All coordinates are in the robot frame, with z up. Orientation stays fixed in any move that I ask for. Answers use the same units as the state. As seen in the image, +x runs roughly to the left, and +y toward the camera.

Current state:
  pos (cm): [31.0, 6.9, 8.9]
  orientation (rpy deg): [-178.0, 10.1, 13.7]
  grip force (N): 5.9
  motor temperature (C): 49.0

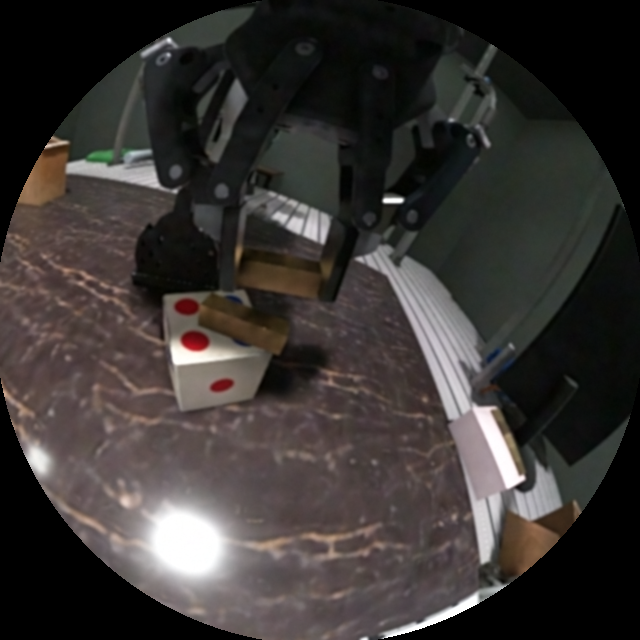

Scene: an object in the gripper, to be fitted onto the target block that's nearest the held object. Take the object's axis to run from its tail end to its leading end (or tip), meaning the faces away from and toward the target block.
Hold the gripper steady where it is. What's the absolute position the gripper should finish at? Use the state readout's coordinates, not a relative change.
[31.0, 6.9, 8.9]

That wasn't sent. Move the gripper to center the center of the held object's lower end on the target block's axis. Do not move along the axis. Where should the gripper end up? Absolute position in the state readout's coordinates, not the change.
[31.9, 8.2, 8.9]
